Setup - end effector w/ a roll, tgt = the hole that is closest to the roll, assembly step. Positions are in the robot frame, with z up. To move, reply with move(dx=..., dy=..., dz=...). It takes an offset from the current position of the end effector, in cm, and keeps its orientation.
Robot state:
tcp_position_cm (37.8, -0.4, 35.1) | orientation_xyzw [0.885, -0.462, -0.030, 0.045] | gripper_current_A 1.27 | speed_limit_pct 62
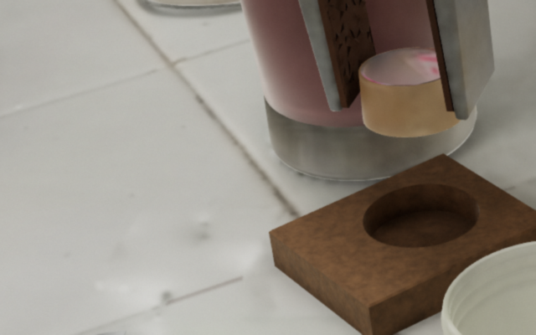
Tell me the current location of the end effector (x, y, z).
(37.8, -0.4, 35.1)
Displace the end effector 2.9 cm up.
move(dx=0.0, dy=0.0, dz=2.9)
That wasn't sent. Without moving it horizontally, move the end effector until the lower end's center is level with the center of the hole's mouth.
move(dx=0.0, dy=0.0, dz=-3.3)
